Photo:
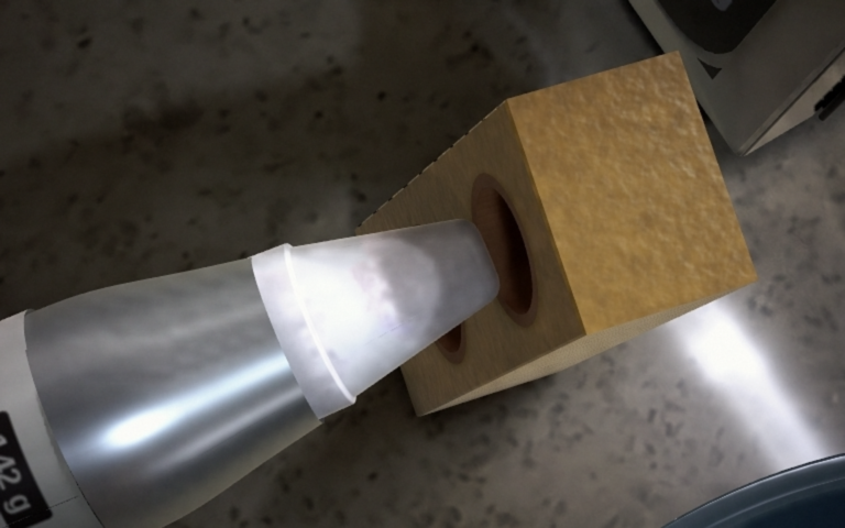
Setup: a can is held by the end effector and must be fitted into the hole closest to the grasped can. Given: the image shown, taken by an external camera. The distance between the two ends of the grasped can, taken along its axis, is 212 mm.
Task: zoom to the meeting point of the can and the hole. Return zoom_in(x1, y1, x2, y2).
zoom_in(120, 18, 630, 528)
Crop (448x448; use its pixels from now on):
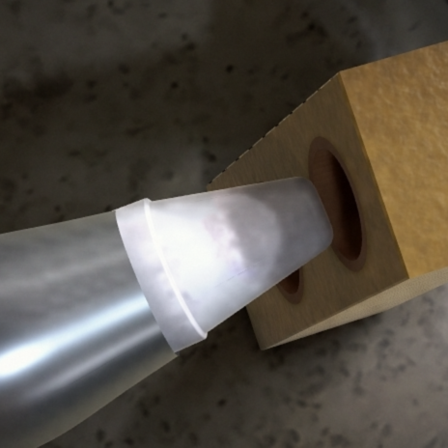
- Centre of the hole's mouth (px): (337, 204)
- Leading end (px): (324, 207)
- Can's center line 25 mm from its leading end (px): (226, 248)
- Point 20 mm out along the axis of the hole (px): (259, 227)
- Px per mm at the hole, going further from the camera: 1.4
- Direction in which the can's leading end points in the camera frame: [0.92, -0.38, -0.04]
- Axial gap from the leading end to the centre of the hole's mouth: 3.2 mm
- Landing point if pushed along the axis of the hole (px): (336, 204)

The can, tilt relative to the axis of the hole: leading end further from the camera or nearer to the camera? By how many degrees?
Nearer, 19 degrees

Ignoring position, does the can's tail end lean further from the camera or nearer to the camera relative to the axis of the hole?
Further

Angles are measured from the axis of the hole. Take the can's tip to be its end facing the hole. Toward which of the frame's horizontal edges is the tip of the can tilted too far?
Toward the top edge

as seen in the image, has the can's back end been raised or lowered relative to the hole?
it's been lowered.
